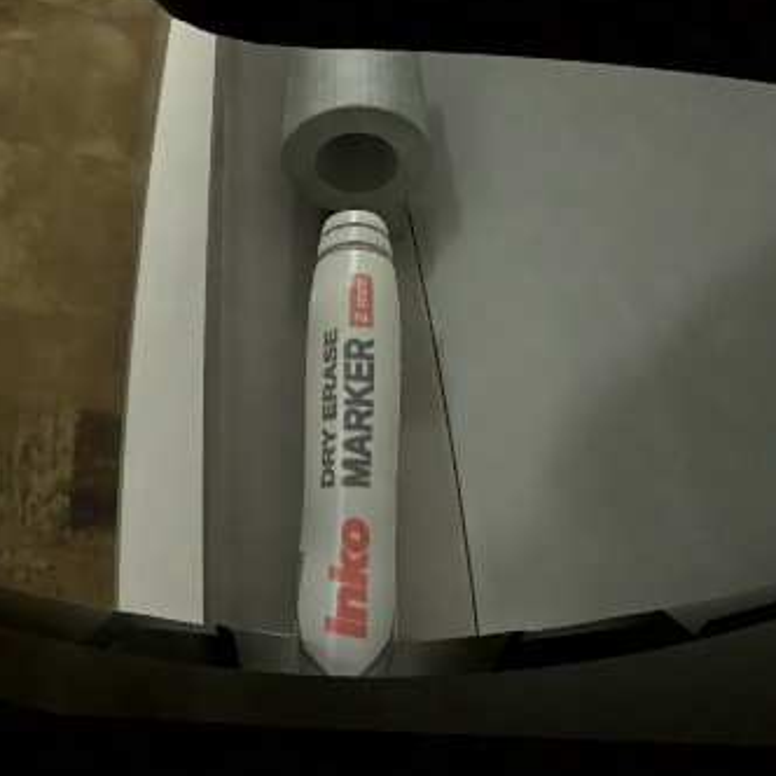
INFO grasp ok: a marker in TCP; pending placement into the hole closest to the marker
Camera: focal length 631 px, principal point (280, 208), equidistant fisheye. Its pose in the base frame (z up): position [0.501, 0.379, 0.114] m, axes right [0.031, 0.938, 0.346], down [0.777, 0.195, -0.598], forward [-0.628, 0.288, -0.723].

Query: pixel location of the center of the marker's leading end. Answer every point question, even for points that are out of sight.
(354, 229)
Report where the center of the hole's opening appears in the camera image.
(356, 164)
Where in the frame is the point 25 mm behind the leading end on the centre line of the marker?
(354, 340)
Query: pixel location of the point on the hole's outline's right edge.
(398, 163)
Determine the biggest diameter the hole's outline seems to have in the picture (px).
84
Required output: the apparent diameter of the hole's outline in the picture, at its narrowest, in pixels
60
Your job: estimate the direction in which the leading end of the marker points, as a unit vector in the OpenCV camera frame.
[0.07, -0.77, 0.63]
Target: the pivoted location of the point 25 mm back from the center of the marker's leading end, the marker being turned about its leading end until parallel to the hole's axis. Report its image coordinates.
(354, 337)
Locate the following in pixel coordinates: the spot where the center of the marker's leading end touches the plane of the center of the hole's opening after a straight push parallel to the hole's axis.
(354, 161)
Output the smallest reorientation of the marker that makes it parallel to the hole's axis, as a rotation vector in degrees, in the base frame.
[0, -2, -1]
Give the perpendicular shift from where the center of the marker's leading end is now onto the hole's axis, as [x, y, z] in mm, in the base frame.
[0.1, 0.8, -0.4]
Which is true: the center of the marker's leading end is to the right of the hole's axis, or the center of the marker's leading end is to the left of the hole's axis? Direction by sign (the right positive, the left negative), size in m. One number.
-0.0005
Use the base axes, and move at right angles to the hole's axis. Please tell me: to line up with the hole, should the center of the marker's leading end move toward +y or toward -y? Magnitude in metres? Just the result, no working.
0.0008 m +y
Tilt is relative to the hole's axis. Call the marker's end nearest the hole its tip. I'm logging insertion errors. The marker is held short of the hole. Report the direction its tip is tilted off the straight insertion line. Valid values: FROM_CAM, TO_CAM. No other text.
TO_CAM
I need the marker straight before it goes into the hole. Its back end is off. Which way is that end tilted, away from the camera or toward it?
Away from the camera.
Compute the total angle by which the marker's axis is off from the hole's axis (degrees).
2
